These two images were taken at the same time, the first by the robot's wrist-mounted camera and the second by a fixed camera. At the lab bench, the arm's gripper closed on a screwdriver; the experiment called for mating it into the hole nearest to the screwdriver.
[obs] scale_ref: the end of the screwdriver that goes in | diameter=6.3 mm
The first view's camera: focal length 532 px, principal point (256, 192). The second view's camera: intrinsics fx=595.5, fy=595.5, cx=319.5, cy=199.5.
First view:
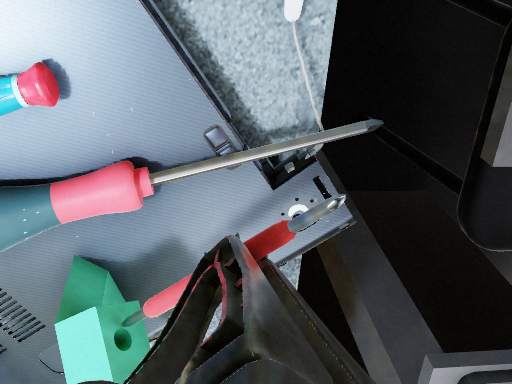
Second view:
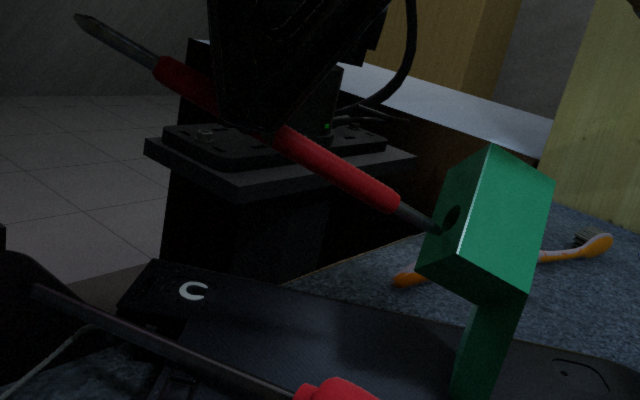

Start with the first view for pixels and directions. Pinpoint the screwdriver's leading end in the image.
(123, 324)

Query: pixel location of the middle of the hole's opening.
(122, 339)

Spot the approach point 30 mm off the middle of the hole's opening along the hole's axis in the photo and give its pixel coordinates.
(184, 315)

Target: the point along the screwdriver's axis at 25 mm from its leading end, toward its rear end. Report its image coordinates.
(164, 301)

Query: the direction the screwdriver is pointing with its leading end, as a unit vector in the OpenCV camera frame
[-0.69, 0.46, 0.56]

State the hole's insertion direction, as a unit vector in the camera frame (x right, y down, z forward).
[-0.80, 0.39, 0.45]

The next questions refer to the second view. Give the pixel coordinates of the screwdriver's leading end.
(440, 232)

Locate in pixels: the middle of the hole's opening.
(451, 218)

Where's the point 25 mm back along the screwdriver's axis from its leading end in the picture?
(368, 189)

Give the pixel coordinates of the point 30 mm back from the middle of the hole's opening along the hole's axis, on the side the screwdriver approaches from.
(357, 165)

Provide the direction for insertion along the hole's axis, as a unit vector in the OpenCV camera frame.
[0.86, 0.47, 0.18]

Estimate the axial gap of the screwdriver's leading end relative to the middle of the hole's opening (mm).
1.1

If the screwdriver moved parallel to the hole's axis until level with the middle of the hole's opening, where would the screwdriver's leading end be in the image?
(444, 234)

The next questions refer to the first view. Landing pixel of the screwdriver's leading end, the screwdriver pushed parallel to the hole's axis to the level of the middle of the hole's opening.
(121, 325)

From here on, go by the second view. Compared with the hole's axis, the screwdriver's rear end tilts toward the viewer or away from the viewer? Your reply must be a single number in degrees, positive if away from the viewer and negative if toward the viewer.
-10

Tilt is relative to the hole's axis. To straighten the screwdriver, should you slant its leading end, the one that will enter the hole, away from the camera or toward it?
toward

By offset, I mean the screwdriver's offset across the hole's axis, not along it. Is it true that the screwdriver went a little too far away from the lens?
No
